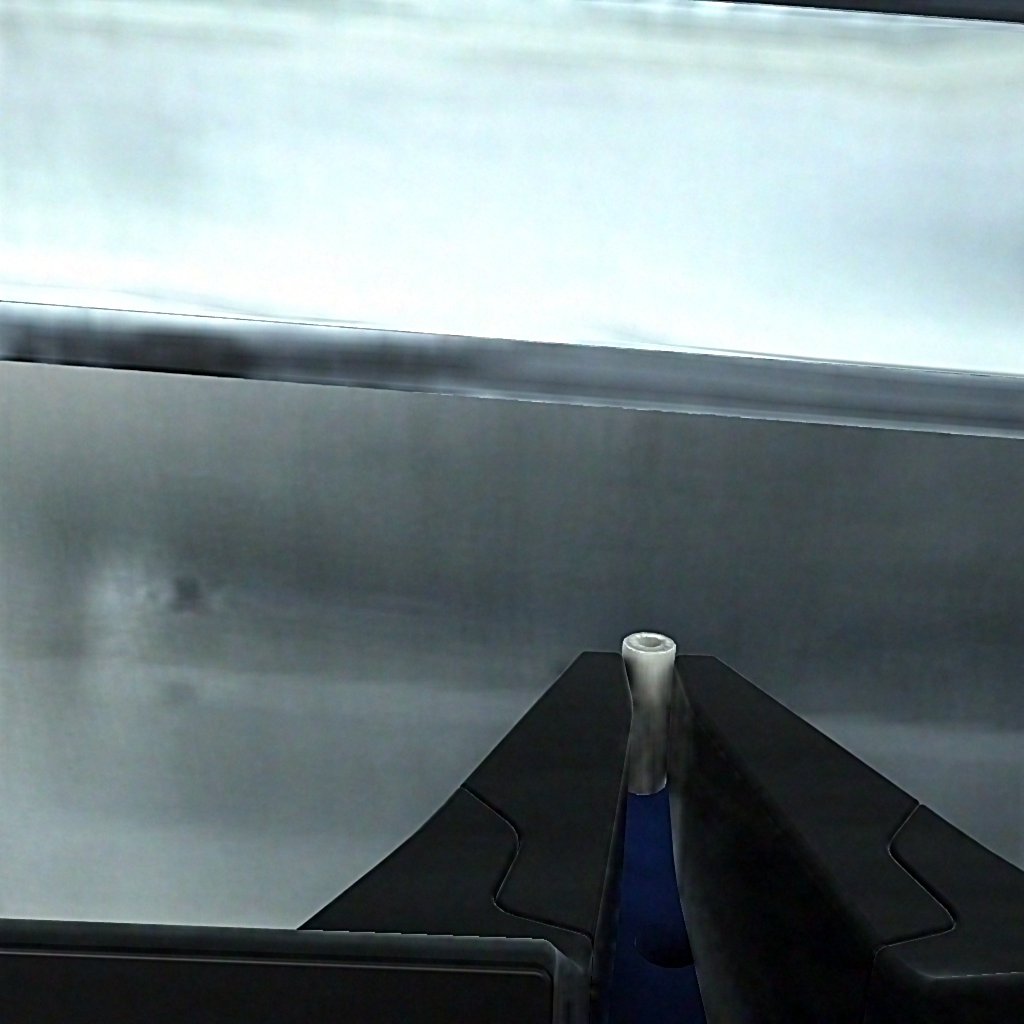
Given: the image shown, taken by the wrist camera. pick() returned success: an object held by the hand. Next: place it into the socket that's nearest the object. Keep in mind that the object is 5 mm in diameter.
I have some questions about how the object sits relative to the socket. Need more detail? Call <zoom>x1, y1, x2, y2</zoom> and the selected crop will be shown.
<zoom>340, 554, 810, 1024</zoom>
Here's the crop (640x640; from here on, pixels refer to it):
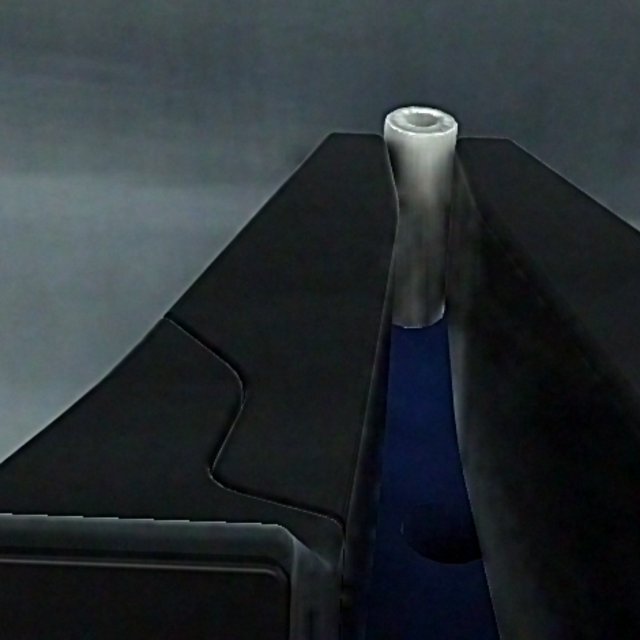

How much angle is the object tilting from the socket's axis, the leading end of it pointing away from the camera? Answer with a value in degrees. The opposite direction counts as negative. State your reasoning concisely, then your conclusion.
Leading end at [409, 310]
10 mm back along its center line: [417, 185]
If it were straight, that would be at [416, 184]
The difference has a component of 0.7 px closer to the camera
At about 6.34 px/mm, that's 0.7 / 6.34 = 0.1 mm
Its rear end leans asin(0.1 / 10) = 1° that way, so its leading end points farther from the camera
So: 1

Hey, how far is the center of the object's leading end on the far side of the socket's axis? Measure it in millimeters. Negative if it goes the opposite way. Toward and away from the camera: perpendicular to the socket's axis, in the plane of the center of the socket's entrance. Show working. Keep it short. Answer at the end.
Leading end at [409, 310], socket at [447, 532]
Gap along the axis ≈ 16.6 mm
Pushed straight in, it lands at [397, 505]
Its miss has a component of 21.0 px farther from the camera
Scale that way ≈ 8.73 px/mm
Offset = 21.0 / 8.73 = 2.4 mm
So: 2.4

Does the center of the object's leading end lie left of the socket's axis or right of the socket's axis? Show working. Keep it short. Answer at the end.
Leading end at [409, 310], socket at [447, 532]
Gap along the axis ≈ 16.6 mm
Pushed straight in, it lands at [397, 505]
Its miss has a component of 51.2 px left
Scale that way ≈ 13.61 px/mm
Offset = 51.2 / 13.61 = 3.8 mm
So: Left

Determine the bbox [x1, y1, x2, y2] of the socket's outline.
[400, 502, 494, 563]

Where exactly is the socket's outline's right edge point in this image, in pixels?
[494, 537]

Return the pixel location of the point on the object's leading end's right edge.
[444, 314]

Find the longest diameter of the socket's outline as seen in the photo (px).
94 px

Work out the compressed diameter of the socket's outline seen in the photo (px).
60 px

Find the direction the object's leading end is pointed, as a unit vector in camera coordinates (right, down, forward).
[-0.02, 0.95, 0.31]

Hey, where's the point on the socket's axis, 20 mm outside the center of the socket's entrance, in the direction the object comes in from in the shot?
[464, 290]
